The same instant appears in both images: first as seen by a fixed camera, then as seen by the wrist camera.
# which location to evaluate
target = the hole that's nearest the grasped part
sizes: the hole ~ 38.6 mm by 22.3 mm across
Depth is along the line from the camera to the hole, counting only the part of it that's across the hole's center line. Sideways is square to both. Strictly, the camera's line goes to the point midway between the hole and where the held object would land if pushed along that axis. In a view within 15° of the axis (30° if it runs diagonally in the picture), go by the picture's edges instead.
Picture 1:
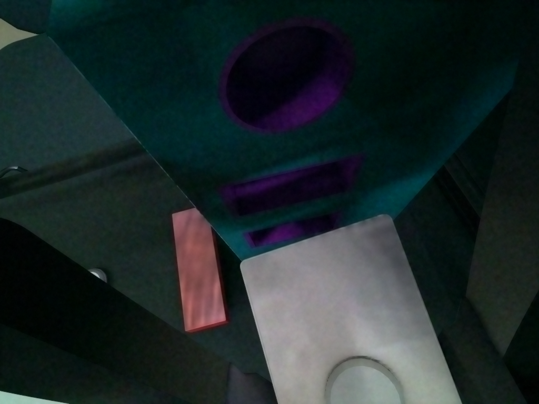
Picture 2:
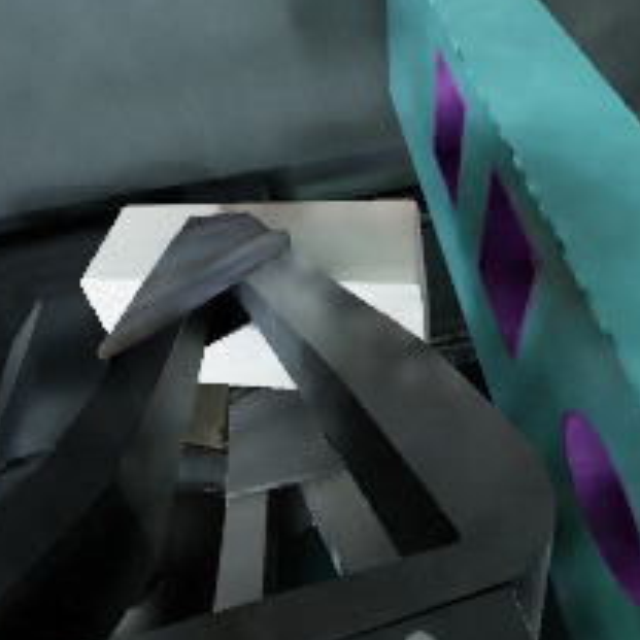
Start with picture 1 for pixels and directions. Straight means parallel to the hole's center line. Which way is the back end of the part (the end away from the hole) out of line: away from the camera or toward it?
Away from the camera

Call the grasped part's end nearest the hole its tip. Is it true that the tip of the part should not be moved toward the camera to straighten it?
Yes

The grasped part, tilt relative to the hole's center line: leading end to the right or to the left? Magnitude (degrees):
1° left

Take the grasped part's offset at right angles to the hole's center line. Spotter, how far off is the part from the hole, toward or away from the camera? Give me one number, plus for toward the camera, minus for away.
+4.1 mm

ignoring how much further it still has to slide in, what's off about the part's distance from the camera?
it's too close

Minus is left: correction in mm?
-2.3 mm

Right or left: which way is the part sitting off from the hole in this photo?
right

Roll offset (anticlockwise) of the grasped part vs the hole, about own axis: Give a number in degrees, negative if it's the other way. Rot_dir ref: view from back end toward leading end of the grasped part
8
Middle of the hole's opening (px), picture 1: (292, 189)
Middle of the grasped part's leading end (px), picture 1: (313, 236)
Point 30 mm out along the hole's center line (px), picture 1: (318, 285)
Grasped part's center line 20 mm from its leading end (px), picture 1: (336, 310)
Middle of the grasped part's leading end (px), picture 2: (428, 301)
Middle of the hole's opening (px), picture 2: (502, 266)
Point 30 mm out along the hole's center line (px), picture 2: (366, 286)
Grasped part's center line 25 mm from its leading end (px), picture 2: (313, 296)
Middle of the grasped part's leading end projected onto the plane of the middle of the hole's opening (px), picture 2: (509, 288)
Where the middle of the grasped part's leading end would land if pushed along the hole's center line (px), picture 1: (297, 182)
